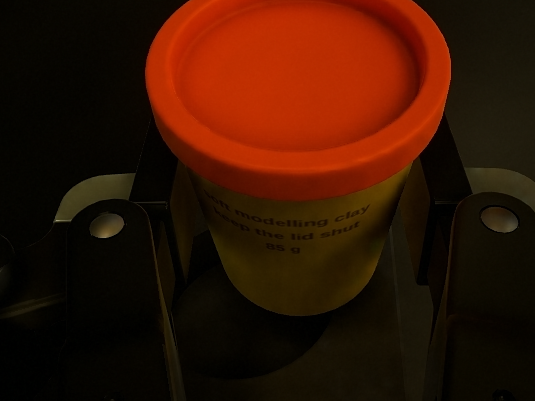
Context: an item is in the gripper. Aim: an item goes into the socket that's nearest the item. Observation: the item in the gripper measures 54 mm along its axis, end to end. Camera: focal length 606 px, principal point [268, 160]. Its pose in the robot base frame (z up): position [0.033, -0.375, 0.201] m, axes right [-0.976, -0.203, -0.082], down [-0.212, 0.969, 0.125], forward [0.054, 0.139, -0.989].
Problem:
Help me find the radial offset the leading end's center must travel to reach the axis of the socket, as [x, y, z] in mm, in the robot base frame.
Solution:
[11.1, 8.6, 7.6]
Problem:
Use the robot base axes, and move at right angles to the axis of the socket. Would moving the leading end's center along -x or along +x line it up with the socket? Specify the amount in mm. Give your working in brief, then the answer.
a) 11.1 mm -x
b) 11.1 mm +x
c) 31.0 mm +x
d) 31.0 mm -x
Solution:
Move right ≈ -14.3 mm, along [-0.92, -0.36, -0.13]
Move farther from the camera ≈ -7.0 mm, along [0.30, -0.48, -0.82]
x: -14.3 × -0.92 + -7.0 × 0.3 = 11.1 mm
Final answer: b
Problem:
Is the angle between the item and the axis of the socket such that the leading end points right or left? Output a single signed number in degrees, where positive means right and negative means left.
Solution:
-3
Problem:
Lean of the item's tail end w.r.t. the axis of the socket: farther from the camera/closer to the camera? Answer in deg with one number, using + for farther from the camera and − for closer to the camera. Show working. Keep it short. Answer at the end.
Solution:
If it were straight, the item would be seen about 42° from end-on
It's seen about 34° from end-on
Its tail end leans 42 - 34 = 8° closer to the camera, so its leading end points farther from the camera
Final answer: -8
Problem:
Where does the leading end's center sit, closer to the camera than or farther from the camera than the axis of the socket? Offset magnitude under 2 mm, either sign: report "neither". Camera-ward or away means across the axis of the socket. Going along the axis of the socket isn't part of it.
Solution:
farther
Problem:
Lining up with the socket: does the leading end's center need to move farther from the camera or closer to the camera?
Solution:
closer
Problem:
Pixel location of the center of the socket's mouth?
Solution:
[243, 289]
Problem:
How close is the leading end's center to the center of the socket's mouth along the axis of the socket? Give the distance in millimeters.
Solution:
4.9 mm
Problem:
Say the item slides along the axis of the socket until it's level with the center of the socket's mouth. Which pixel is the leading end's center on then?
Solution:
[300, 254]
